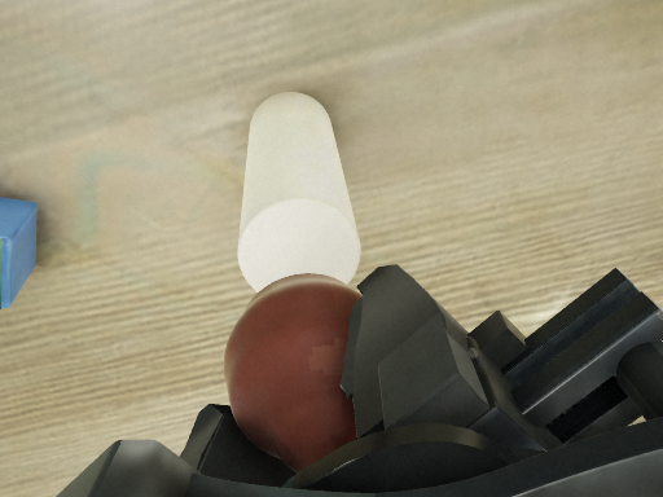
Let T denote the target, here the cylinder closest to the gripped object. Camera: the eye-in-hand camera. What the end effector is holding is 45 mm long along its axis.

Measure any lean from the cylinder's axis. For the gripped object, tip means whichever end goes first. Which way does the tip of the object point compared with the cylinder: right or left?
Left

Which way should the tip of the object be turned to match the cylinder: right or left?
Right

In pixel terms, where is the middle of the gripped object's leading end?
x=303, y=326

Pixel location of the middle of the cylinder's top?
x=300, y=256

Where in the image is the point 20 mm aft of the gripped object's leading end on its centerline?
x=318, y=394

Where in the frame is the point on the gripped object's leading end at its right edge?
x=366, y=317

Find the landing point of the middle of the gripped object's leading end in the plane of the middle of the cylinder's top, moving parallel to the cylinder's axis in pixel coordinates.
x=298, y=258
